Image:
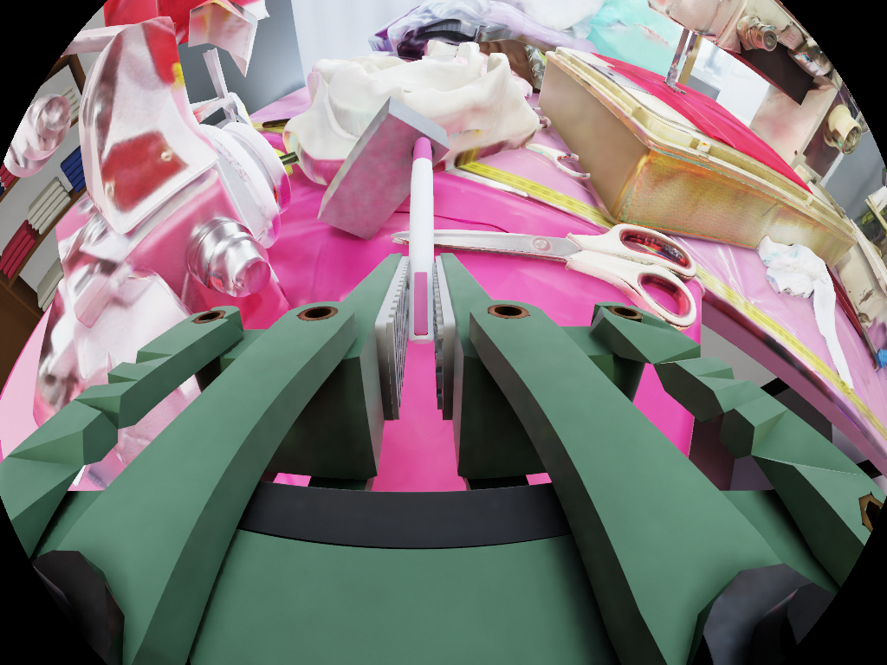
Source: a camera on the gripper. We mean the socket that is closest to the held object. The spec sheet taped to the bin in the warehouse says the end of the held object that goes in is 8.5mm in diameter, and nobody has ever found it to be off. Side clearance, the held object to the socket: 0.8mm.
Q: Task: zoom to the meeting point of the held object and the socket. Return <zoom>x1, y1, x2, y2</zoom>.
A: <zoom>370, 90, 470, 190</zoom>
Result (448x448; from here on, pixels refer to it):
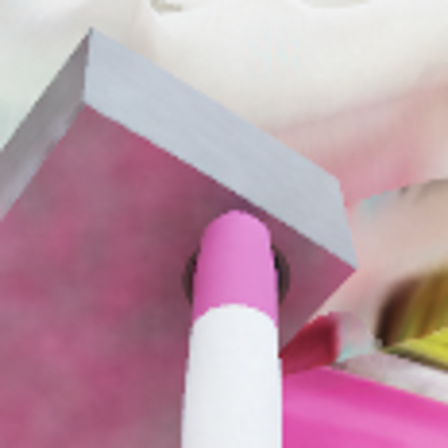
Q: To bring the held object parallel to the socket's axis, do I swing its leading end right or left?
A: left
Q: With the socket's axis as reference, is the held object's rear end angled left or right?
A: left
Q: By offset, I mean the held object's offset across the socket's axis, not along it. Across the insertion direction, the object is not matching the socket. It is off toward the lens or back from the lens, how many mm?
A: Toward the lens, 7.1 mm.
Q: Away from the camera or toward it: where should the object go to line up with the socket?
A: Away from it
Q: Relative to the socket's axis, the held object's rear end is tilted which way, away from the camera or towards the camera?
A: away
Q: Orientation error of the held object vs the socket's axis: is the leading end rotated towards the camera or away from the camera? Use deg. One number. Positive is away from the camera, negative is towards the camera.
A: -14
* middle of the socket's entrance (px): (236,279)
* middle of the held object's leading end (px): (236,225)
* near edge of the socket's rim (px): (232,240)
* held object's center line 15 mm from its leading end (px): (234,321)
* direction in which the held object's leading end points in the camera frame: [-0.02, -0.96, 0.26]
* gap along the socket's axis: 0.6 mm
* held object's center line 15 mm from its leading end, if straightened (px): (243,293)
